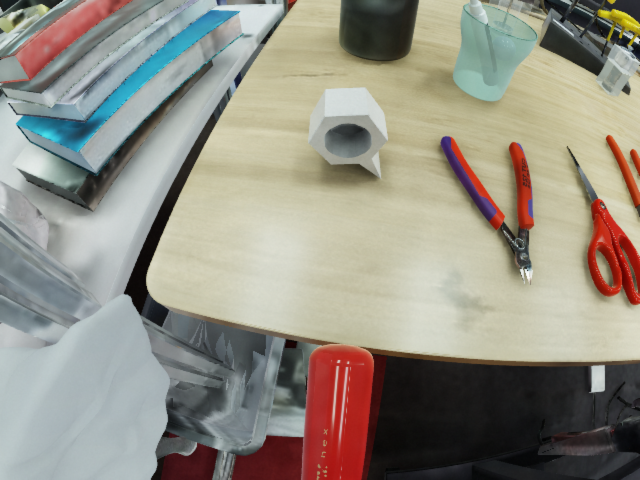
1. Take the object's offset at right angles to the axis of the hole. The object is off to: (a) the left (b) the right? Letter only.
a
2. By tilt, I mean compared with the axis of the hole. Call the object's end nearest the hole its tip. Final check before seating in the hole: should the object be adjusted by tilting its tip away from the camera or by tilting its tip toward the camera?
It should be adjusted by tilting its tip 14.8° away from the camera.
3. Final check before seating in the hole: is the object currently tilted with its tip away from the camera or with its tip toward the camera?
It is tilted with its tip 14.8° toward the camera.
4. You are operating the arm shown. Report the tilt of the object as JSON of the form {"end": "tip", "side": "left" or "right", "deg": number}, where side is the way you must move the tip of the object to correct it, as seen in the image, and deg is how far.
{"end": "tip", "side": "left", "deg": 3.5}
